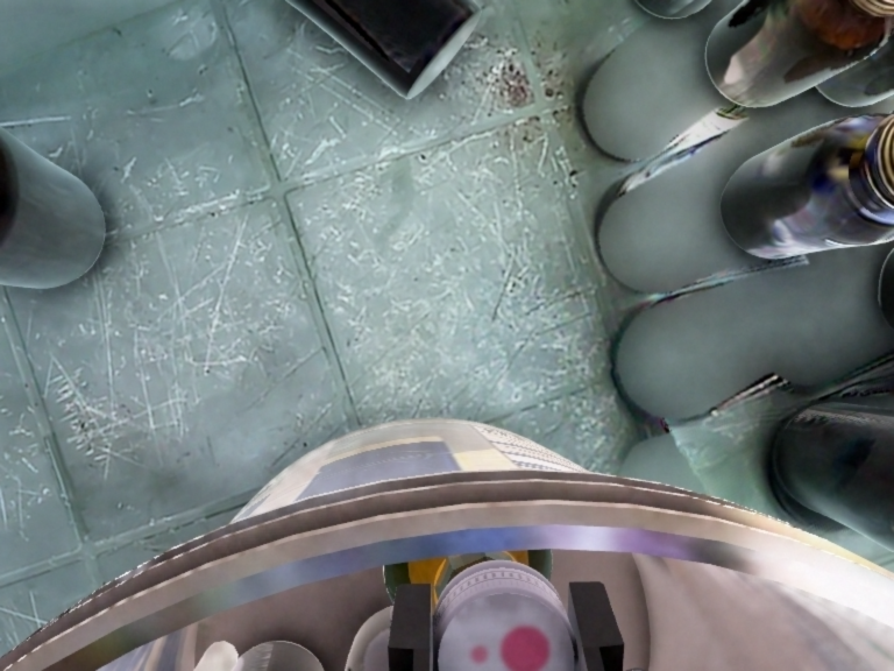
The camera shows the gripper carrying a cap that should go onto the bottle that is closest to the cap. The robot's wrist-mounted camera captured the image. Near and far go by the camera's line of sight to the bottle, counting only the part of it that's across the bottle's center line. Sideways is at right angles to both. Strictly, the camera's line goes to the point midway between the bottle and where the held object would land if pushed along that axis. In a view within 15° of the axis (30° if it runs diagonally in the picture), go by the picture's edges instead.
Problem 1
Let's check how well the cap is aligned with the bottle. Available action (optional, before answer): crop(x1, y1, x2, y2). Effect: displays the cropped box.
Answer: crop(370, 411, 630, 671)
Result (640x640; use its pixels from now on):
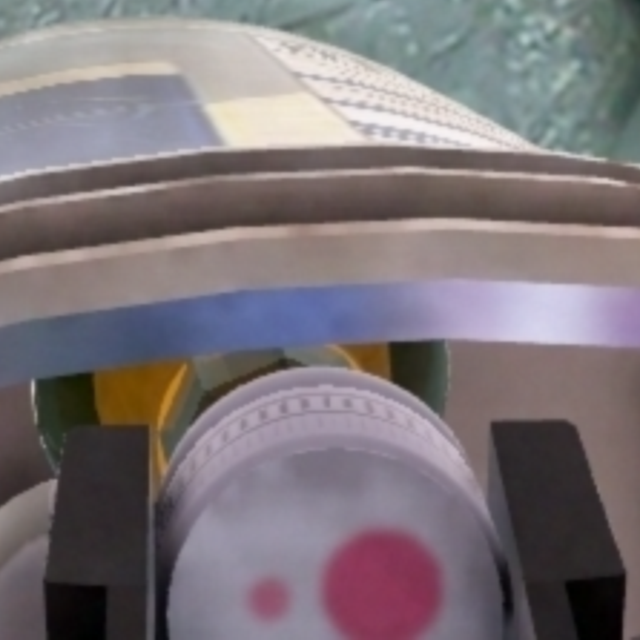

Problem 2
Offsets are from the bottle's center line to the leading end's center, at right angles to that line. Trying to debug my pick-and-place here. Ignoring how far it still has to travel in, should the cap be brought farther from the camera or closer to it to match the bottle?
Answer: Farther

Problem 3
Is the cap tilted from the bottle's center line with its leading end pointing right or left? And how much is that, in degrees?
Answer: right, 5°

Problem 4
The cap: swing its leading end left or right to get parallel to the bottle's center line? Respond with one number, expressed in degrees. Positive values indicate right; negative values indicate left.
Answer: -5
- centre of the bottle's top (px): [284, 474]
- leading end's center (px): [318, 531]
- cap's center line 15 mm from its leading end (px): [332, 598]
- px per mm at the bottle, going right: 9.8
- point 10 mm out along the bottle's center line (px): [299, 506]
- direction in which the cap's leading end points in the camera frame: [-0.01, -0.01, 1.00]
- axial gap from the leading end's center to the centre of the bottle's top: 30.3 mm
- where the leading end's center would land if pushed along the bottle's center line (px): [271, 430]
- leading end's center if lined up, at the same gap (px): [333, 582]
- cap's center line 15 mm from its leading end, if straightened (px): [348, 594]
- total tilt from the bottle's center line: 5°
